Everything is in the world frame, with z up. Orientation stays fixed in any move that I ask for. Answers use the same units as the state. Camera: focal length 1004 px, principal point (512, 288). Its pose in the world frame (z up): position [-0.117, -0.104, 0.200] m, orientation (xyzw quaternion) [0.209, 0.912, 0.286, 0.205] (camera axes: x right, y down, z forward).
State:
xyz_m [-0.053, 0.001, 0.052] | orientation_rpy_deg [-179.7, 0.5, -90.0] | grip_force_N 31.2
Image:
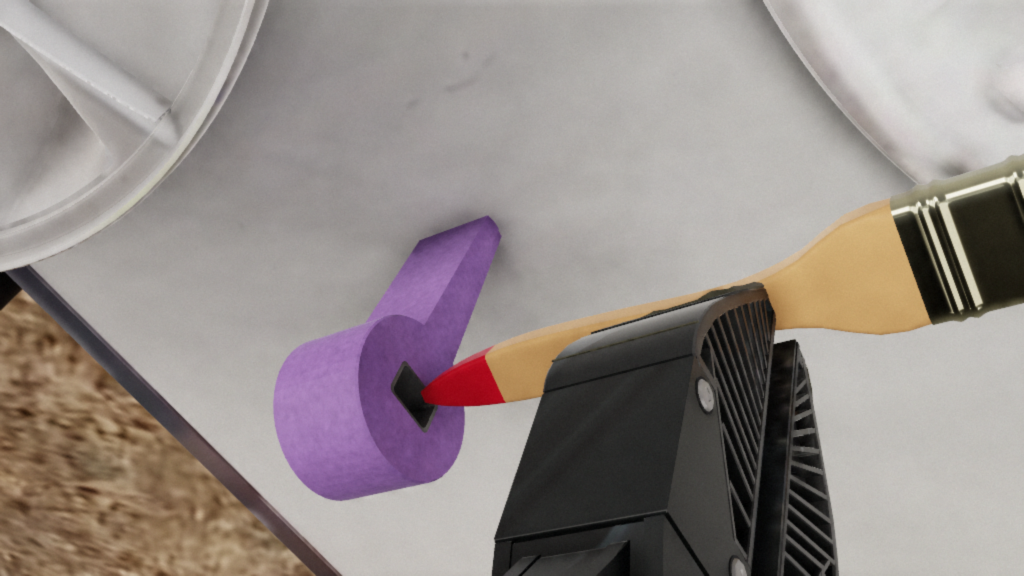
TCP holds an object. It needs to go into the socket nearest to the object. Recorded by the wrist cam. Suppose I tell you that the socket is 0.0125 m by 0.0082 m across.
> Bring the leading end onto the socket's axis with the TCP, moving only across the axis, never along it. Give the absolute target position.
[-0.053, -0.002, 0.055]
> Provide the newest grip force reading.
31.2 N
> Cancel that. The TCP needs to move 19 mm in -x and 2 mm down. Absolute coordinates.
[-0.072, 0.001, 0.050]
